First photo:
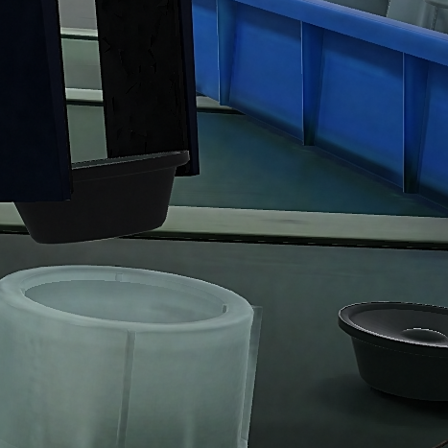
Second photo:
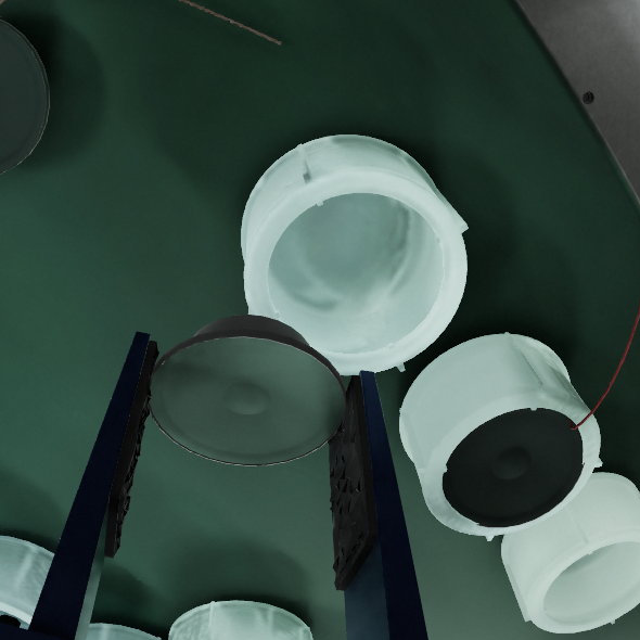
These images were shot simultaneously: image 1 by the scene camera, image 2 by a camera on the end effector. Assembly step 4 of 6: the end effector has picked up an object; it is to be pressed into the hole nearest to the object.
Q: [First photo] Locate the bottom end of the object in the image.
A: [99, 238]

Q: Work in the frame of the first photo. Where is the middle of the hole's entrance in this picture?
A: [124, 295]

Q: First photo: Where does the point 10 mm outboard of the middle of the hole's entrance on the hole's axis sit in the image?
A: [128, 255]

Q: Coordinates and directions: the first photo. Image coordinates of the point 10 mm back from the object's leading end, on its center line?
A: [94, 200]

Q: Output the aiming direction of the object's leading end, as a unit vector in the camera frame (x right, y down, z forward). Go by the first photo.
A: [0.13, 0.99, 0.10]

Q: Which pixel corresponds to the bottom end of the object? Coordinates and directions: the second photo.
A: [250, 355]

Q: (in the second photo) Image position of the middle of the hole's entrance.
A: [357, 279]

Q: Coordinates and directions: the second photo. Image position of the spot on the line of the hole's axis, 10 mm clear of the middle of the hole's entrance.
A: [362, 294]

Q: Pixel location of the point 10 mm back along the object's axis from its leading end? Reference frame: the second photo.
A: [248, 381]

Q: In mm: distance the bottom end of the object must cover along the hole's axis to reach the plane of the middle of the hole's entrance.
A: 6 mm

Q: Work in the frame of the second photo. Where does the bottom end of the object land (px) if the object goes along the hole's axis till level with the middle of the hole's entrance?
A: [250, 345]

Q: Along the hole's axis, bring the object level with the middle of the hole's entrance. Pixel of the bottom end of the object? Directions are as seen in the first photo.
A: [97, 260]

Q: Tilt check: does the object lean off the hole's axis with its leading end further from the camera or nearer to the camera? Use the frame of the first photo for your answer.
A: nearer

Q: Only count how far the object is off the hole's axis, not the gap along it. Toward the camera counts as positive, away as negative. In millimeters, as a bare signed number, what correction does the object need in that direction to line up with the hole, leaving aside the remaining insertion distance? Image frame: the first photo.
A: 35

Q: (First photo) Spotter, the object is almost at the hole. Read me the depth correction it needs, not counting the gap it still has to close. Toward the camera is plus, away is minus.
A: +35 mm

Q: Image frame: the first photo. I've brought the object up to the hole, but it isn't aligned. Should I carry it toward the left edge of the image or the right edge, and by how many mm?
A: The right edge, 7 mm

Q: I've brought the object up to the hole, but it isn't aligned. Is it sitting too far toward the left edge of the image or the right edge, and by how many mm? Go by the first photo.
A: The left edge, 7 mm

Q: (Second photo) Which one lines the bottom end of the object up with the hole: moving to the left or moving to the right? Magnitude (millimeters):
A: 32 mm right

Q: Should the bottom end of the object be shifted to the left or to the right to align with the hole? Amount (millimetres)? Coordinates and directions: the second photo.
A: 32 mm right

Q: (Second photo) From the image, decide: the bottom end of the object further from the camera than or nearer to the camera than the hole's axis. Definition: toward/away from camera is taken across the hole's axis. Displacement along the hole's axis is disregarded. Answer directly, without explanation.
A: further
